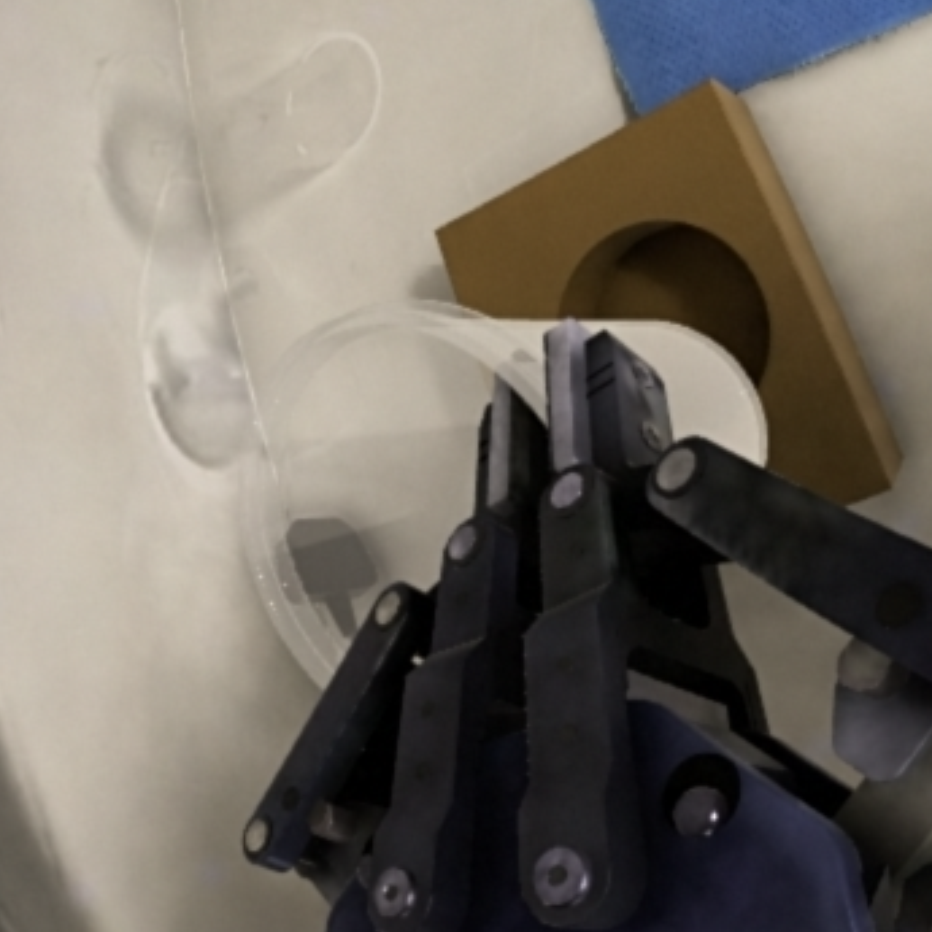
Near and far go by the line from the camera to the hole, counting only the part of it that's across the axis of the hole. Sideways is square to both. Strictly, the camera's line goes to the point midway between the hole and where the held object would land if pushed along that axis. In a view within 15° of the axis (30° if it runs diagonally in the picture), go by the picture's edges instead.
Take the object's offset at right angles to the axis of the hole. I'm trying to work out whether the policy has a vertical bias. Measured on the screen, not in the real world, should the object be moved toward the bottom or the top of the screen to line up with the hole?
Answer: Top
